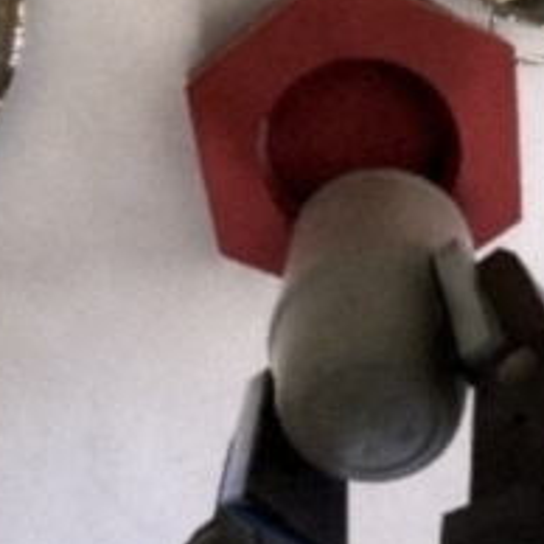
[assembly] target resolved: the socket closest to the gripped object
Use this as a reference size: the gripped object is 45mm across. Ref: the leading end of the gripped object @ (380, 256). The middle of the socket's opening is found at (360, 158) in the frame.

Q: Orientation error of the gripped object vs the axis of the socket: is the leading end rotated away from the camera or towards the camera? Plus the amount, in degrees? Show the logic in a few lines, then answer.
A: If it were straight, the gripped object would be seen about 29° from end-on
It's seen about 20° from end-on
Its back end leans 29 - 20 = 9° towards the camera, so its leading end points away from the camera
Answer: away, 9 deg

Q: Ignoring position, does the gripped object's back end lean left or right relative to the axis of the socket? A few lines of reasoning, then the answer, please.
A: Leading end at (380, 256)
50 mm back along its center line: (374, 352)
If it were straight, that would be at (394, 389)
The difference has a component of 16.9 px left
At about 5.64 px/mm, that's 16.9 / 5.64 = 3.0 mm
Its back end leans asin(3.0 / 50) = 3° that way, so its leading end points right
Answer: left

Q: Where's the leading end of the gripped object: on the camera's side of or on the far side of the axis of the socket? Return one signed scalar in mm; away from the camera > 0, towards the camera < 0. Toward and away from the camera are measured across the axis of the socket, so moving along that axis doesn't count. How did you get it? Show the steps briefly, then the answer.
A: Leading end at (380, 256), socket at (360, 158)
Gap along the axis ≈ 5.5 mm
Pushed straight in, it lands at (379, 246)
Its miss has a component of 89.3 px away from the camera
Scale that way ≈ 3.71 px/mm
Offset = 89.3 / 3.71 = 24.1 mm
Answer: 24.1
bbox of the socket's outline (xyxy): [258, 58, 461, 248]
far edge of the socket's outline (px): (368, 248)
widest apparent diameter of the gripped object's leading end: 183 px
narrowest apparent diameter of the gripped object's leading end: 170 px
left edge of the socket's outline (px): (259, 166)
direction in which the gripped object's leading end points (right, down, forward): [0.05, -0.16, 0.99]
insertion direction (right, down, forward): [-0.02, -0.32, 0.95]
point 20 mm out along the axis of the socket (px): (362, 191)
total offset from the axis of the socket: 24.3 mm
